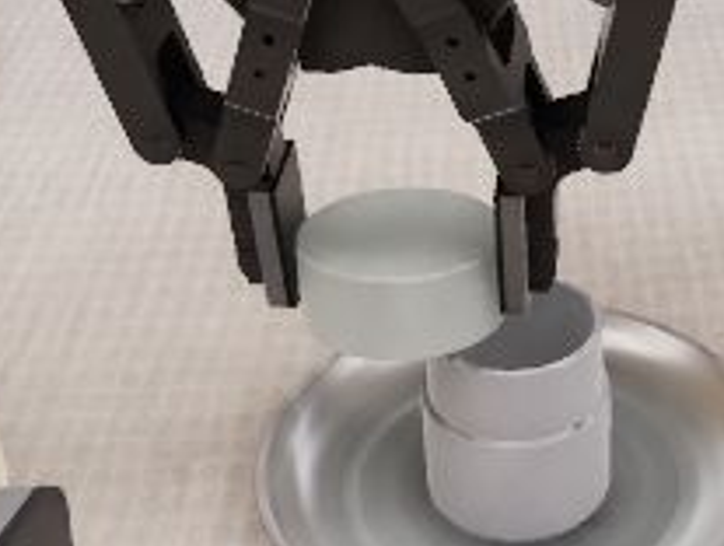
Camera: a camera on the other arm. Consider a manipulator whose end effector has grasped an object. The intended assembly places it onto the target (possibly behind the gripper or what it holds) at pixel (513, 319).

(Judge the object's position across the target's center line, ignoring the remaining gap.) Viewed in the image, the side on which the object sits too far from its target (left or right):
Left
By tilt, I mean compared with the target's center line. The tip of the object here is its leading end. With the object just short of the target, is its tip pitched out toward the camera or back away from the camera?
Out toward the camera
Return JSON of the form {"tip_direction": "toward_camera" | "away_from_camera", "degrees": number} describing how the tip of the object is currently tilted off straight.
{"tip_direction": "toward_camera", "degrees": 6.3}
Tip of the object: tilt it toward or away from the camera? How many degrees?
Away, 6.3°
